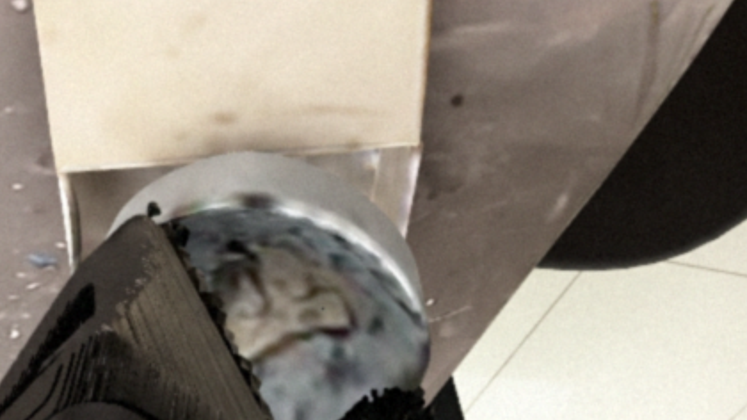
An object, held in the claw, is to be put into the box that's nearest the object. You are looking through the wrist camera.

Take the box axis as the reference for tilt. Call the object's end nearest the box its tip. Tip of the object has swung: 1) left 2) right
2
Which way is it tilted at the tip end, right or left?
right
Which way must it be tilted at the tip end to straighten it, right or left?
left
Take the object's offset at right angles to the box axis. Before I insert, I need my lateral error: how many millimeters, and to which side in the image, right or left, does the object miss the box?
3.8 mm, right
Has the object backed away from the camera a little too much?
No
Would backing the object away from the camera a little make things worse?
No
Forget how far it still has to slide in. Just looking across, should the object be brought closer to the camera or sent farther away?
farther away
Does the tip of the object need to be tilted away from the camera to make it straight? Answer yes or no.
no
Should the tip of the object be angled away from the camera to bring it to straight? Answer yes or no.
no
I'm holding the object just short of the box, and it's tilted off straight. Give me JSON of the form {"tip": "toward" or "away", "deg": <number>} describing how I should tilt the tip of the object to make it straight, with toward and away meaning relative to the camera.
{"tip": "toward", "deg": 11}
